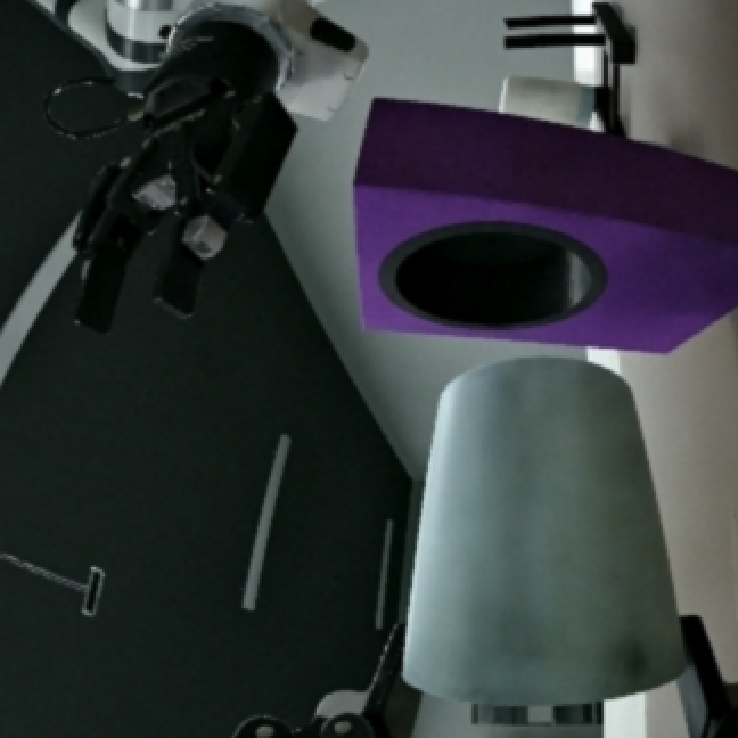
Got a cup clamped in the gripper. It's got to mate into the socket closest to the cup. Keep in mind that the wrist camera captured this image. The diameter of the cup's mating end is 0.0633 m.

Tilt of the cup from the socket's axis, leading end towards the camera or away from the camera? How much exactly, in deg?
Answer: 6° away
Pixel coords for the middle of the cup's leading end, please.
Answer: [536, 390]
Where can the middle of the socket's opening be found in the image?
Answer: [492, 286]
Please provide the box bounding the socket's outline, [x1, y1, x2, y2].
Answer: [395, 232, 590, 324]
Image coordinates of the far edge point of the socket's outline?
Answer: [496, 324]
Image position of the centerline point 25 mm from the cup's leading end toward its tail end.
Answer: [539, 470]
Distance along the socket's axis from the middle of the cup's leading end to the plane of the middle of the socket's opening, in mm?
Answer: 35.7 mm
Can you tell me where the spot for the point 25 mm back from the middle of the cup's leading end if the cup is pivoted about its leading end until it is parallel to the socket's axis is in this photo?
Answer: [538, 472]
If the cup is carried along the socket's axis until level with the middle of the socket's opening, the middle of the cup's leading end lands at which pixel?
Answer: [534, 285]
